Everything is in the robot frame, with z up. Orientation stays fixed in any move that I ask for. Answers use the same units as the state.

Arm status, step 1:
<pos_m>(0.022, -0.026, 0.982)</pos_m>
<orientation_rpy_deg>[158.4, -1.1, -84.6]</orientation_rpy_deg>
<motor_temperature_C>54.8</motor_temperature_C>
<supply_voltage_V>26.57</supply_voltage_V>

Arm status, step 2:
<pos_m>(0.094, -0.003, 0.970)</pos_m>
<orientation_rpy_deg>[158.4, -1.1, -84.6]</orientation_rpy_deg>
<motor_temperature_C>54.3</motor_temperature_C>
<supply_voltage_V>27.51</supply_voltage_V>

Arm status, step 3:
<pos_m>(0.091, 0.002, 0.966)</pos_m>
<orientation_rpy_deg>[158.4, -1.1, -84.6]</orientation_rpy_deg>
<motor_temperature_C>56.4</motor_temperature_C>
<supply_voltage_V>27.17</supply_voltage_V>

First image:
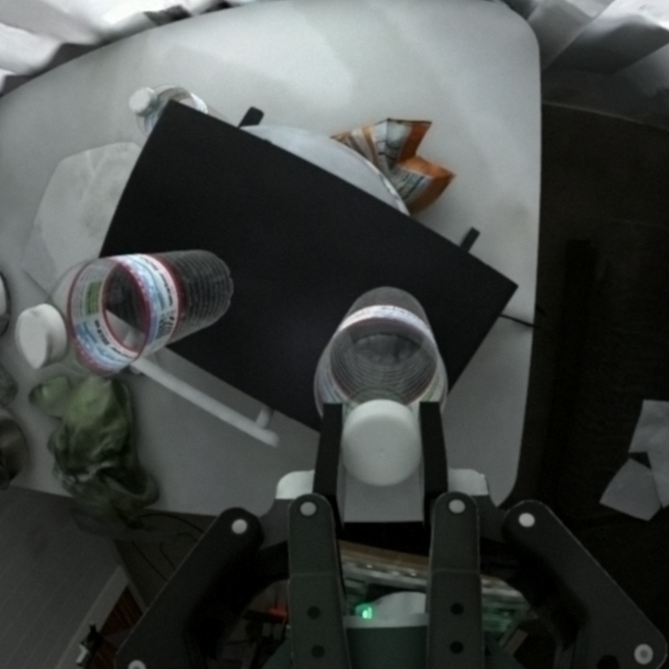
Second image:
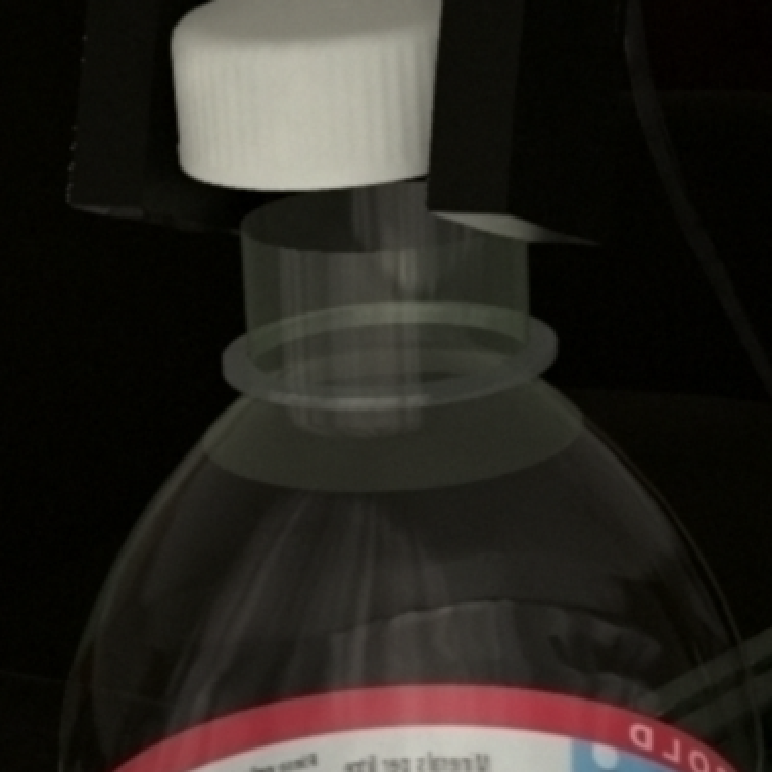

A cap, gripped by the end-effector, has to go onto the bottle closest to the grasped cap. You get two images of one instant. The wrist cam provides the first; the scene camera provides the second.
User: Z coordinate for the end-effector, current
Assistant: 0.966
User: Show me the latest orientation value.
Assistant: [158.4, -1.1, -84.6]
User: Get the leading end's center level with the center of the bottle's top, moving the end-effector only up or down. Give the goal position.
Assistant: (0.091, 0.002, 0.949)
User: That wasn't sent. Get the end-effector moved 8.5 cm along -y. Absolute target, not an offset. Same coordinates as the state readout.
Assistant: (0.091, -0.083, 0.966)
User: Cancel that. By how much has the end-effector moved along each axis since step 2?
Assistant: (-0.003, 0.005, -0.004)
